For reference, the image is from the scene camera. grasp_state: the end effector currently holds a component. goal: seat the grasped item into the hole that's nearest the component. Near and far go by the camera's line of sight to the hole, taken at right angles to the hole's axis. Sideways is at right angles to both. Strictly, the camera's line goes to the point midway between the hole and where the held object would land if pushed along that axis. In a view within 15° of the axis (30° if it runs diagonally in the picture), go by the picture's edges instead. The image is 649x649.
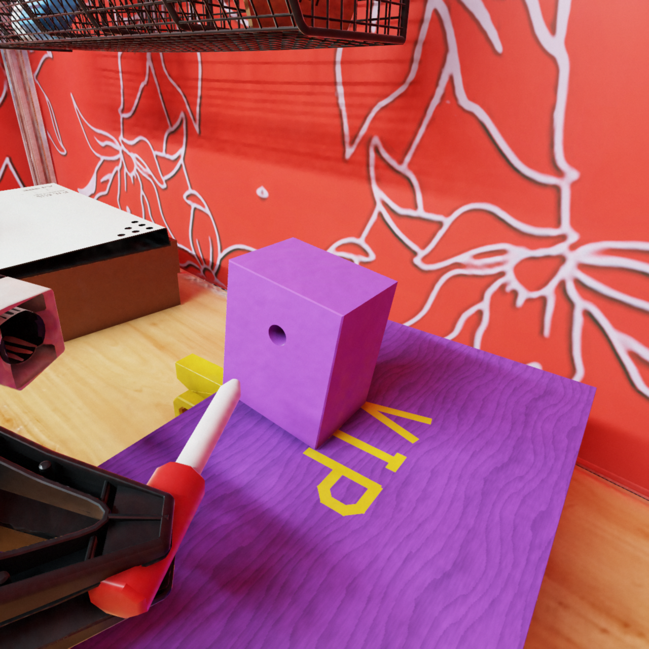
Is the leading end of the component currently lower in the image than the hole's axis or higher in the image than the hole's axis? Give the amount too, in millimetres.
lower, 7.2 mm
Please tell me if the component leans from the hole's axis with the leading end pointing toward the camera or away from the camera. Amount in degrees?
away, 16 deg
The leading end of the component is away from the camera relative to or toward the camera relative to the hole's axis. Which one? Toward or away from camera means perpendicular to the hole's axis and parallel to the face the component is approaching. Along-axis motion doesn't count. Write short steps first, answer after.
Leading end at [235, 382], hole at [277, 335]
Gap along the axis ≈ 30.6 mm
Pushed straight in, it lands at [288, 348]
Its miss has a component of 2.9 px toward the camera
Scale that way ≈ 1.64 px/mm
Offset = 2.9 / 1.64 = 1.8 mm
So: toward
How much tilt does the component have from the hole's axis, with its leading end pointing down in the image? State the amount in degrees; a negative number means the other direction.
-19
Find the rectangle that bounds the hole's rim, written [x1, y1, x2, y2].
[268, 324, 286, 345]
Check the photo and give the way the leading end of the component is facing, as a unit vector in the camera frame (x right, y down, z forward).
[0.18, -0.51, 0.84]
